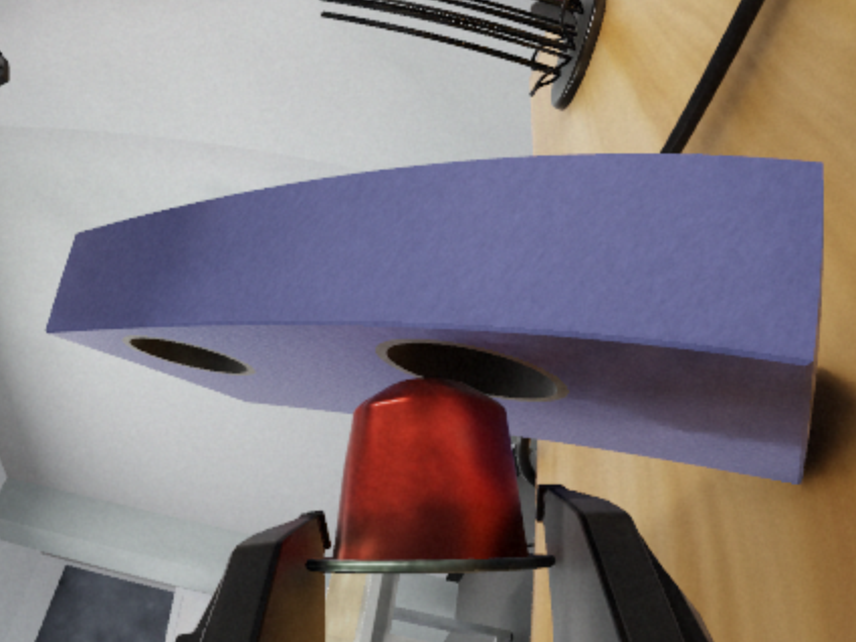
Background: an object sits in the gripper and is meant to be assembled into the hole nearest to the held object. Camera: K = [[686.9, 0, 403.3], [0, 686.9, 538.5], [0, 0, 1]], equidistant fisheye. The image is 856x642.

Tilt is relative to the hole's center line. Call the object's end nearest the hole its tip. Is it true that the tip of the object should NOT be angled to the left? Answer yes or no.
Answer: yes
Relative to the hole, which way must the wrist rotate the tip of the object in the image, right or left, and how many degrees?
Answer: Right, 13.9 degrees
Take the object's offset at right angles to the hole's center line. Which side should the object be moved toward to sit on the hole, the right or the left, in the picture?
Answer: right
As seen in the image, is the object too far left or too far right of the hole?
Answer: Too far left
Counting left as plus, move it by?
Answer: -6 mm
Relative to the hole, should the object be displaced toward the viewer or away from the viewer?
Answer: Away from the viewer
